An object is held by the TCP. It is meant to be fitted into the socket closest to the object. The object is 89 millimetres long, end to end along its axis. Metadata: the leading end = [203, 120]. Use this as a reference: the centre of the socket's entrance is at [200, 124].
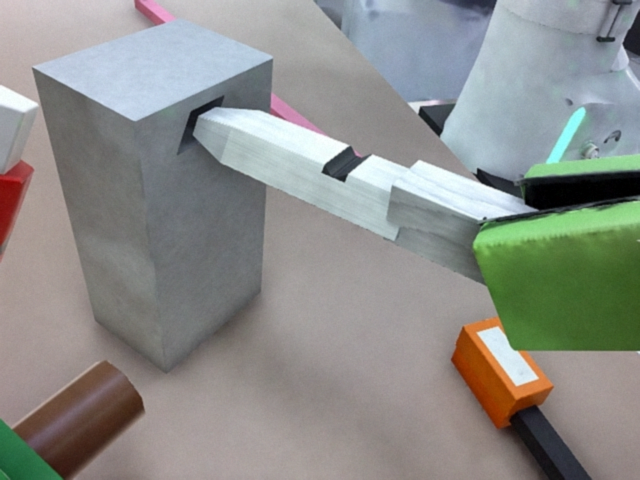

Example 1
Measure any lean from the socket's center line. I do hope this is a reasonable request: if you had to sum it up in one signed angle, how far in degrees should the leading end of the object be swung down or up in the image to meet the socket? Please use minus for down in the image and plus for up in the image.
+3°
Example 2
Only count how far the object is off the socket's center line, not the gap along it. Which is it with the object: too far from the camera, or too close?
Too close to the camera, 1 mm.
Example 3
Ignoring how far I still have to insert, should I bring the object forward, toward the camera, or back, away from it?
I should bring it back.
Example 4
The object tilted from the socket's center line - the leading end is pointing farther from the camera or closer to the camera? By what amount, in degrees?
1 degree farther
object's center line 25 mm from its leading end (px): [283, 154]
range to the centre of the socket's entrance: 14.7 cm
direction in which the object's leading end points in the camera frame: [-0.83, -0.40, 0.40]
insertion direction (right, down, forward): [-0.81, -0.45, 0.37]
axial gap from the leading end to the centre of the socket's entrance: 1 mm
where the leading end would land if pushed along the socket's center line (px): [200, 119]
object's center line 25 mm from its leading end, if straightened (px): [282, 160]
